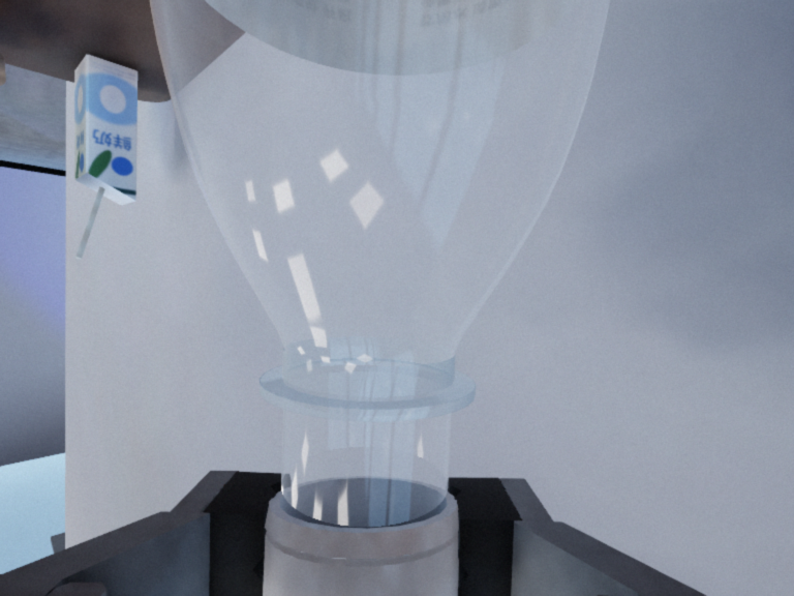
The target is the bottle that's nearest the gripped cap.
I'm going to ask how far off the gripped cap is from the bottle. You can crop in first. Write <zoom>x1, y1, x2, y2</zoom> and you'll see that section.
<zoom>150, 166, 580, 596</zoom>
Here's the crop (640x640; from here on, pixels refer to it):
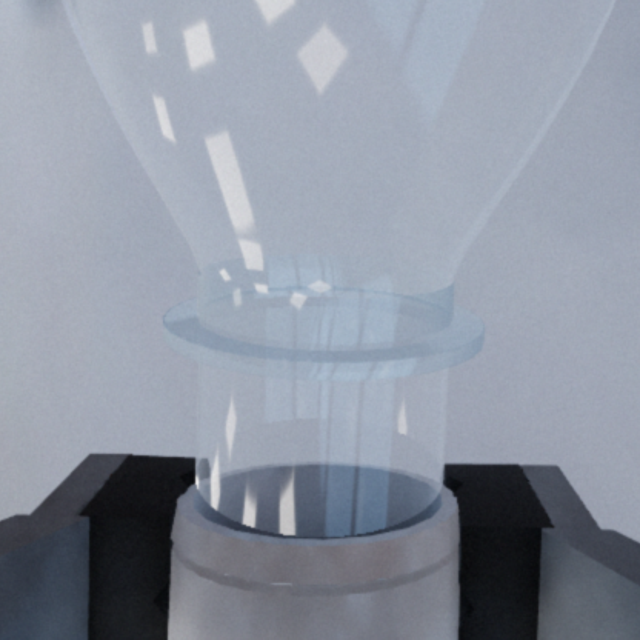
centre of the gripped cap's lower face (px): [319, 494]
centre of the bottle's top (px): [326, 332]
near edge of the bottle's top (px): [324, 386]
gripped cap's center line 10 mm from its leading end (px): [316, 592]
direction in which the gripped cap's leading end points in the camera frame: [0.02, -0.98, 0.17]
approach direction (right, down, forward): [0.04, -1.00, -0.05]
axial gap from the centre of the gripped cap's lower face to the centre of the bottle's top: 19.1 mm
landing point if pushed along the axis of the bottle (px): [325, 326]
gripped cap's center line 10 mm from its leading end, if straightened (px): [316, 581]
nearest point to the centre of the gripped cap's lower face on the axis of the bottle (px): [319, 507]
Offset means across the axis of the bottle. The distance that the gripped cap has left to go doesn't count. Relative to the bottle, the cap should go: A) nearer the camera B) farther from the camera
A
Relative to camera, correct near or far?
Near
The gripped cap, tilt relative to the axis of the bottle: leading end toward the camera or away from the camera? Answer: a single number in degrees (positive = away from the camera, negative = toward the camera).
13
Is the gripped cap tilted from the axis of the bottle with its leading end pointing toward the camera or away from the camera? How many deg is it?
13 degrees away
